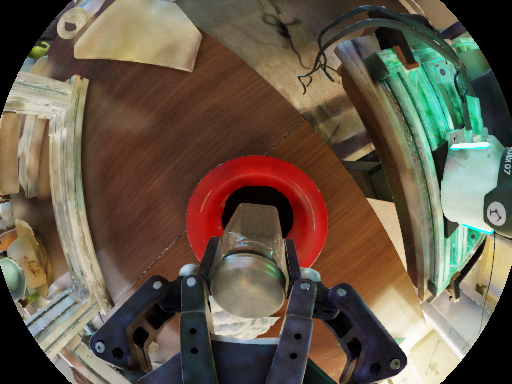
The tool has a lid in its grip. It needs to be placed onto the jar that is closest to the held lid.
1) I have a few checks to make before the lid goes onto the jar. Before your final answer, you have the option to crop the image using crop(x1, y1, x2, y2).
crop(180, 210, 300, 330)
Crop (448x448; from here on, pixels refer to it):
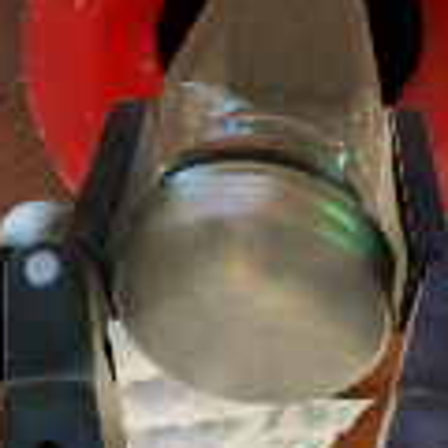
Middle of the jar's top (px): [258, 256]
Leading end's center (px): [260, 273]
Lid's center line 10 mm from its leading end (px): [255, 315]
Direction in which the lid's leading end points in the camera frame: [0.04, -0.26, 0.97]
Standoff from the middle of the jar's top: 0.43 cm
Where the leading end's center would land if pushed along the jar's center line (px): [261, 258]
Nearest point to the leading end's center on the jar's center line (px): [257, 271]
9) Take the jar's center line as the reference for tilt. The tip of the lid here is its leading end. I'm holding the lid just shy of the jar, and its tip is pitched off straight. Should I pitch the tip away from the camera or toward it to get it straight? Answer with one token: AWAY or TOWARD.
AWAY
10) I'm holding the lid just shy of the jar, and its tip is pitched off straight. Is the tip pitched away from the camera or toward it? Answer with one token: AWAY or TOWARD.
TOWARD
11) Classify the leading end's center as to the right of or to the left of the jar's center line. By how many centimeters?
Right, 0.05 cm
